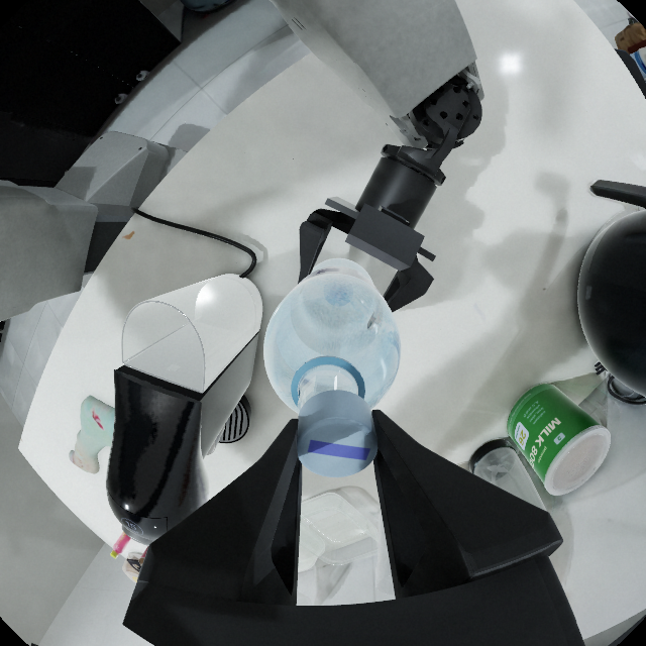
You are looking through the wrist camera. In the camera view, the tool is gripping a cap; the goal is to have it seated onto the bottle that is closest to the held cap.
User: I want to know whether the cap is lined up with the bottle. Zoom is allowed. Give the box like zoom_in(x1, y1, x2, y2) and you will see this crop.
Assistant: zoom_in(280, 340, 430, 490)
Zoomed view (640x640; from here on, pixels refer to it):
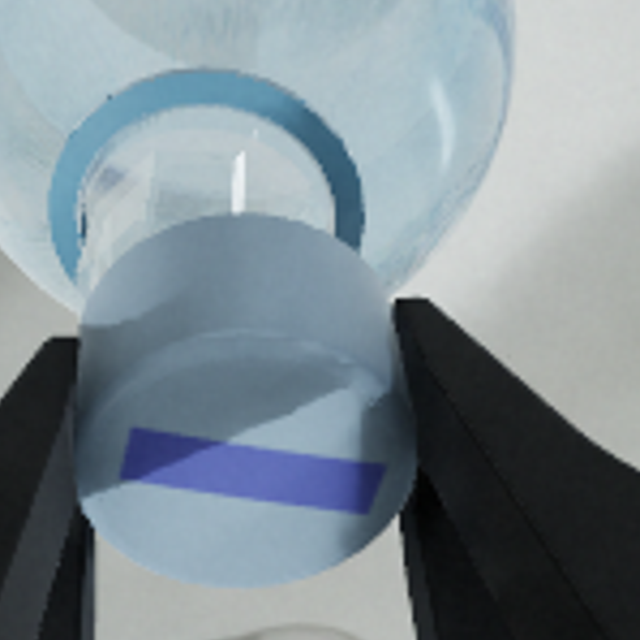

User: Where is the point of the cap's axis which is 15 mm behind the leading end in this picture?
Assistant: (245, 458)

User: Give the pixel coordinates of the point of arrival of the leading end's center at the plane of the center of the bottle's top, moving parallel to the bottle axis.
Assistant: (238, 337)

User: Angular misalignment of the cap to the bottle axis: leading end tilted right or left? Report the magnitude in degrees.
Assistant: left, 4.4°

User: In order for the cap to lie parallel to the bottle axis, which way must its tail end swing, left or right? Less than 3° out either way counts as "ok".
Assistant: left

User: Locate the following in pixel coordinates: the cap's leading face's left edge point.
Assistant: (77, 342)

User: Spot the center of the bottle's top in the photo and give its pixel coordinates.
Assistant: (194, 319)

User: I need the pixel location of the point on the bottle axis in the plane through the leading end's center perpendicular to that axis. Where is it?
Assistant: (192, 331)

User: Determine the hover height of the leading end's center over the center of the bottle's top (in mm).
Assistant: 2 mm

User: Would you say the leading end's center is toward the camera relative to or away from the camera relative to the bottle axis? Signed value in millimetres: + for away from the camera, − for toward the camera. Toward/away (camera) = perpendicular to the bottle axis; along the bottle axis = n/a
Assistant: 2
